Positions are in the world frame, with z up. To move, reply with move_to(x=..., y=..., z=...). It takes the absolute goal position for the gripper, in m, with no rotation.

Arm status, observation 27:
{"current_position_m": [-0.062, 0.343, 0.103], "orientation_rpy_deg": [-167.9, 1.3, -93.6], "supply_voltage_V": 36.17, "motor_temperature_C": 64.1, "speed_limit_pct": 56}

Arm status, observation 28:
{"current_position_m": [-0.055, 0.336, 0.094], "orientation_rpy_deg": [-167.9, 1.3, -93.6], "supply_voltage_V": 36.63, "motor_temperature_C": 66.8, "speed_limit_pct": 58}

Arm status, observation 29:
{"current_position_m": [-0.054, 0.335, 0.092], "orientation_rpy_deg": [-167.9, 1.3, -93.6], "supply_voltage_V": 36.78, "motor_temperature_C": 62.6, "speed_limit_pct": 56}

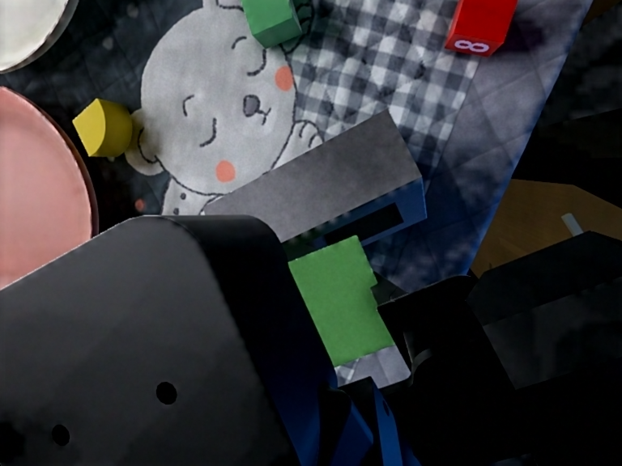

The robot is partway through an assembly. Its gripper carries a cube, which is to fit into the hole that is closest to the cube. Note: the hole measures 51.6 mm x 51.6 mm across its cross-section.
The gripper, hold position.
move_to(x=-0.054, y=0.335, z=0.092)
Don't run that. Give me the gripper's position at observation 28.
[-0.055, 0.336, 0.094]
